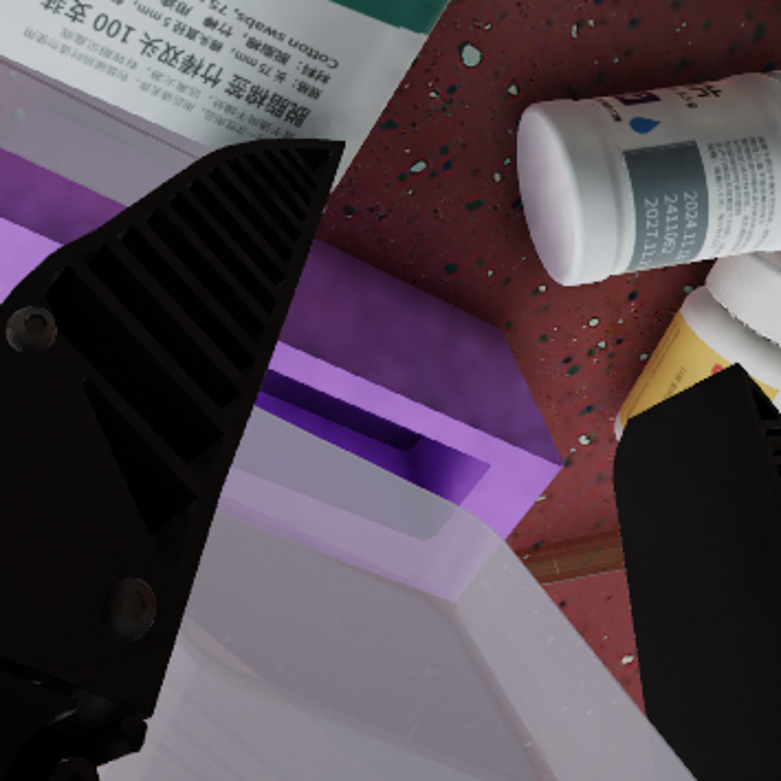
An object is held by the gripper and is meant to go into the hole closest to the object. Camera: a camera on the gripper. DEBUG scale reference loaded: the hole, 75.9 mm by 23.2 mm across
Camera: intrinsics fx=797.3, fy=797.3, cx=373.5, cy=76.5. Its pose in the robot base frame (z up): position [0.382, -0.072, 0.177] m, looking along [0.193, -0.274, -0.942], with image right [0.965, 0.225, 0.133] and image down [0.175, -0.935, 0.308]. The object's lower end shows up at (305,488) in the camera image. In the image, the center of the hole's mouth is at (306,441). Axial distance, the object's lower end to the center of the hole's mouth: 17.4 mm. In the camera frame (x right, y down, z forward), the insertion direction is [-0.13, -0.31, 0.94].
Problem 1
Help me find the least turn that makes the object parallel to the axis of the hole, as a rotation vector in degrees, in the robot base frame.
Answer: [20, -4, 0]
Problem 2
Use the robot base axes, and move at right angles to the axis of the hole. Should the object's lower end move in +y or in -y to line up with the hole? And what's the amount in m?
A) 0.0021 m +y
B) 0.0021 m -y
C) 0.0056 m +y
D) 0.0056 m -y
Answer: D
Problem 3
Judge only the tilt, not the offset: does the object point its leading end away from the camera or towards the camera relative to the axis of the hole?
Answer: Away
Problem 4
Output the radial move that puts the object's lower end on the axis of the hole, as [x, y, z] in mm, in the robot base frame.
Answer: [2.1, -5.6, 0.0]
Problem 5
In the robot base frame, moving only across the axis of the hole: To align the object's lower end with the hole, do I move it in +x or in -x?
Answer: +x
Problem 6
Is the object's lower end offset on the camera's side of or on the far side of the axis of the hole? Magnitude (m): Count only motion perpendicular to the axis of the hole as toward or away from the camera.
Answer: Camera's side, 0.0059 m
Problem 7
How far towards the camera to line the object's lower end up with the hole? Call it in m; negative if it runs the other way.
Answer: -0.0059
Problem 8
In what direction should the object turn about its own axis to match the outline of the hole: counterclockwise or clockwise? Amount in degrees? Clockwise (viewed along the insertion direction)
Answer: Counterclockwise, 2.0°
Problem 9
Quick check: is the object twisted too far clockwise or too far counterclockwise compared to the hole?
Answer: clockwise
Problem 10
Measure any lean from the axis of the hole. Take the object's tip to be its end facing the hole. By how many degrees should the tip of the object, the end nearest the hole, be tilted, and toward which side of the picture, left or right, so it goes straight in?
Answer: 9.1° to the right
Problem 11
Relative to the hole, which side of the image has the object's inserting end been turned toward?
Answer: Left
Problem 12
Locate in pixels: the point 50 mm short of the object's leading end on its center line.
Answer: (388,695)
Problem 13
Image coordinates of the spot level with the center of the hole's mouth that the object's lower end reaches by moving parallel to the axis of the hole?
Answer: (301,417)
